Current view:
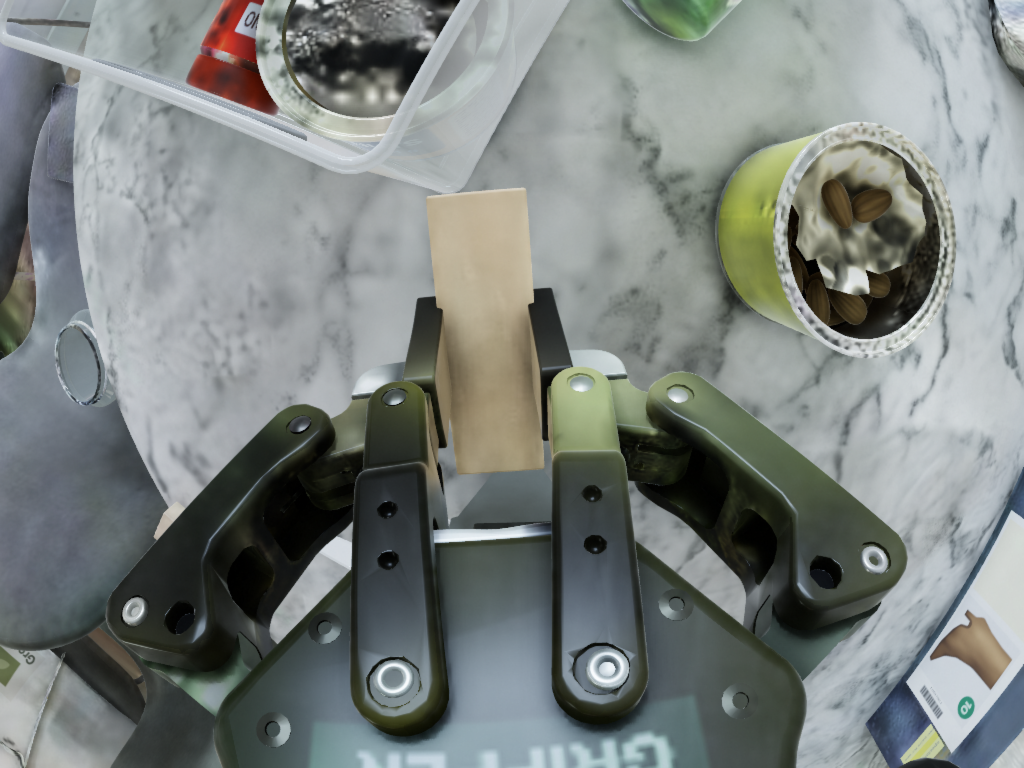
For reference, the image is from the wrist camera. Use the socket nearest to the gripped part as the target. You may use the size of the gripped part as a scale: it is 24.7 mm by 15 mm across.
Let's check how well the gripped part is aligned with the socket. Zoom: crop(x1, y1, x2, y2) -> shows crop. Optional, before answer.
crop(170, 110, 670, 610)
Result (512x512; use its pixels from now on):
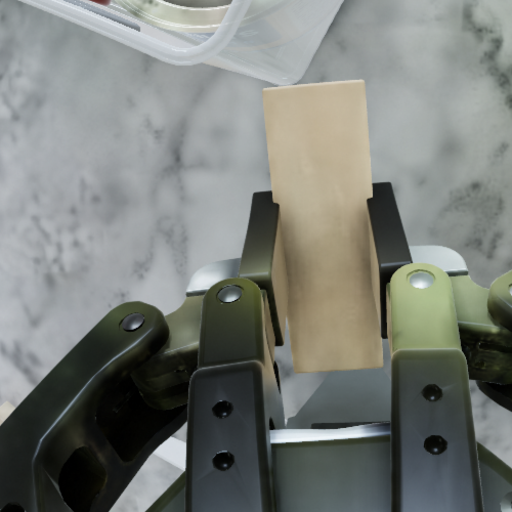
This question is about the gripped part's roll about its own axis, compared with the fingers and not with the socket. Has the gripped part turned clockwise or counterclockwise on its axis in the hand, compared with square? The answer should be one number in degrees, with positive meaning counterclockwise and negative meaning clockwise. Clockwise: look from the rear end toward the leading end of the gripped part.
-1
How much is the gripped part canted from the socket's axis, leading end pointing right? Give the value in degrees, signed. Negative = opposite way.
1
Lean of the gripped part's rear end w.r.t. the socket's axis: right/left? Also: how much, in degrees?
Left, 1°
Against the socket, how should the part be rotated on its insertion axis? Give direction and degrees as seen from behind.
Clockwise 3°
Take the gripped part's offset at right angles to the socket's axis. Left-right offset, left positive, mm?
2.7 mm
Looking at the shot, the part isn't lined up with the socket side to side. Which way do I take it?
Right
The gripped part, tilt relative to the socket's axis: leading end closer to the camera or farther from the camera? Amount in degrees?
Farther, 3°
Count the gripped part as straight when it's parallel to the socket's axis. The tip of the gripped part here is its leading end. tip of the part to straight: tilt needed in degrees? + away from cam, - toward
-3°
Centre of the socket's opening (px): [353, 437]
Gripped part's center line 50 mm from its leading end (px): [322, 184]
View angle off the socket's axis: 57°
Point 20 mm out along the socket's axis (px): [349, 379]
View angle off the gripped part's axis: 63°
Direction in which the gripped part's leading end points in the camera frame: [0.07, 0.94, 0.33]
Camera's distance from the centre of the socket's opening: 16.9 cm
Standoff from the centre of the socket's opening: 27.0 mm
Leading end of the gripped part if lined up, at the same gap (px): [348, 358]
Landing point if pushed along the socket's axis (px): [344, 438]
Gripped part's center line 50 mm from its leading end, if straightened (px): [327, 182]
